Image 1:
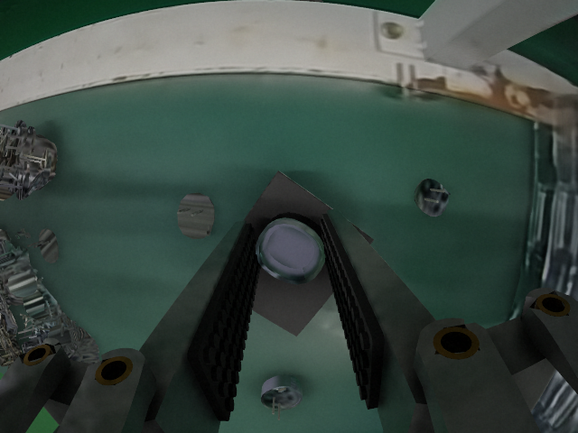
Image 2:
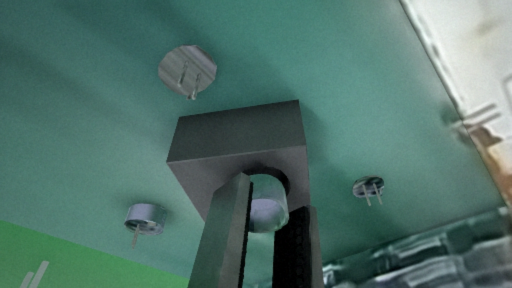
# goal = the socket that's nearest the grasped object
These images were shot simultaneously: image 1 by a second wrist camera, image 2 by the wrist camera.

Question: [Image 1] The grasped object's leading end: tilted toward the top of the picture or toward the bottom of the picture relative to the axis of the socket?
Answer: Down
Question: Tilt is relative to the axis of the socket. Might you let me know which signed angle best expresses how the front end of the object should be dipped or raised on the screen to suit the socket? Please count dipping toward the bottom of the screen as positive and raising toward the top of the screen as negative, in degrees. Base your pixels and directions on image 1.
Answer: -5°
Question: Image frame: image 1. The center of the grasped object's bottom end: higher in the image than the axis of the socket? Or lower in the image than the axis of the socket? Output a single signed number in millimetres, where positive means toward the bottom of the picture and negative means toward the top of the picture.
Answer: 0.6
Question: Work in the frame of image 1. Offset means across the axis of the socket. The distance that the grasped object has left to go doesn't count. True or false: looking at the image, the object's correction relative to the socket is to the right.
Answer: True
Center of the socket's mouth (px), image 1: (294, 243)
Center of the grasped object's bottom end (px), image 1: (291, 247)
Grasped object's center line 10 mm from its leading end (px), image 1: (290, 251)
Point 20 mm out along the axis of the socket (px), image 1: (296, 256)
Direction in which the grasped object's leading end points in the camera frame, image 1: [0.02, -0.07, 1.00]
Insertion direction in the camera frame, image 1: [-0.01, -0.15, 0.99]
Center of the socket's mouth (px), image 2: (263, 186)
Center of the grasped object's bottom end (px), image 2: (260, 192)
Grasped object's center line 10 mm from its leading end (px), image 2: (261, 210)
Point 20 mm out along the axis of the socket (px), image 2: (264, 225)
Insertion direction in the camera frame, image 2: [0.00, -0.72, 0.69]
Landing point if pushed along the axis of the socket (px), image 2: (260, 185)
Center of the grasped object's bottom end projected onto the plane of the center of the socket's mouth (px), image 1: (291, 244)
